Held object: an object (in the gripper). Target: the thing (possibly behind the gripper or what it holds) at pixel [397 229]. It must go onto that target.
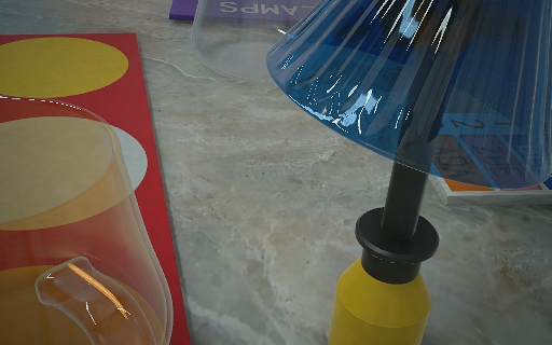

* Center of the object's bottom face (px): (406, 105)
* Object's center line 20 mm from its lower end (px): (432, 48)
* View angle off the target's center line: 54°
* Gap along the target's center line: 42.4 mm
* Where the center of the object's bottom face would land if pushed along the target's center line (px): (385, 211)
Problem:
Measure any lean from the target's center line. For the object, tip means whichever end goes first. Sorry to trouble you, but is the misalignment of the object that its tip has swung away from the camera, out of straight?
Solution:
No
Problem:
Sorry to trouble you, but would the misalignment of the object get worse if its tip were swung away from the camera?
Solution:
No
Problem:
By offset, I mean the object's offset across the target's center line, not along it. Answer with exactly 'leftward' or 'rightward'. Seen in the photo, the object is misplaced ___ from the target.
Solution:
leftward
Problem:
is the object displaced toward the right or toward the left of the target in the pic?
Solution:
toward the left
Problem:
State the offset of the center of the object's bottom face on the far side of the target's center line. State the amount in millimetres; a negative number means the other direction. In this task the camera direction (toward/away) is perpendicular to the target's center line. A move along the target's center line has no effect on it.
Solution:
9.2
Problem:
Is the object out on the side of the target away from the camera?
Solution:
Yes
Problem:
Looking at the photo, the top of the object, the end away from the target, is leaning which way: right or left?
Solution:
right
